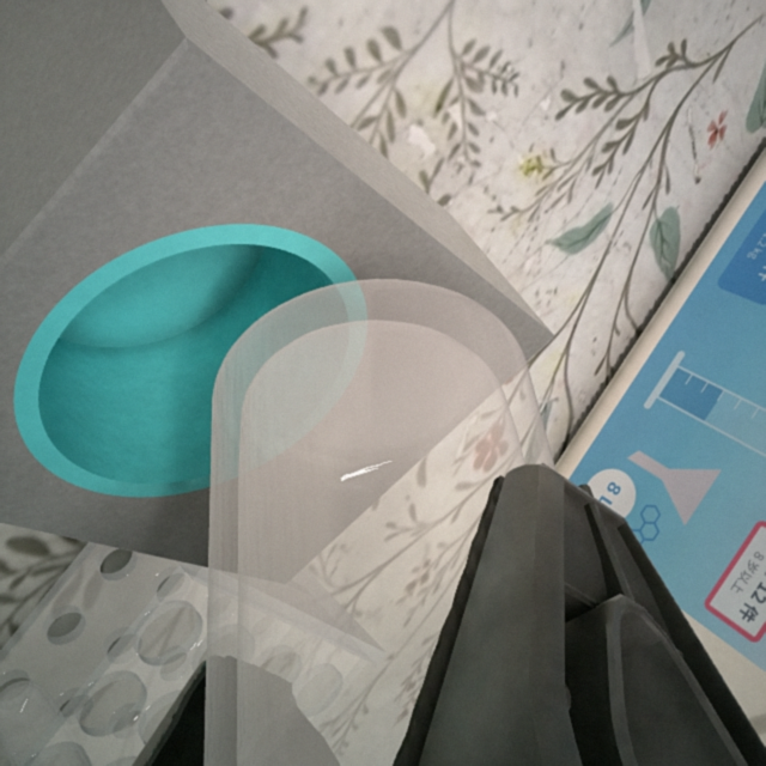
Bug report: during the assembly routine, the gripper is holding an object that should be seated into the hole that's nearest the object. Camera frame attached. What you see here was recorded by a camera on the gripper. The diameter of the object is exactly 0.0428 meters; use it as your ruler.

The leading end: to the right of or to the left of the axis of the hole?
right
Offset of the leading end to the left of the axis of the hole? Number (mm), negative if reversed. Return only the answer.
-20
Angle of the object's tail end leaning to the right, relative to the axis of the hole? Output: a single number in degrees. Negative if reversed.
-20
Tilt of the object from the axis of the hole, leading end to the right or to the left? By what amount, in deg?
20° right
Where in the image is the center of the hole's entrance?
(204, 375)
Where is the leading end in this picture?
(369, 377)
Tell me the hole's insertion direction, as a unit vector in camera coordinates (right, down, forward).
[-0.44, -0.67, 0.60]
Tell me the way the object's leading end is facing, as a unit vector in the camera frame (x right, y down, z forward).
[-0.10, -0.76, 0.64]
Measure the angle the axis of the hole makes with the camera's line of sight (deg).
48
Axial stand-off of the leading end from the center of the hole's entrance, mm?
11 mm
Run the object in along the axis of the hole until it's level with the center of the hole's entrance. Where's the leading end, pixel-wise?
(337, 326)
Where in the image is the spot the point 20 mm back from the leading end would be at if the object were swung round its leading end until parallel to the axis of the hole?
(437, 483)
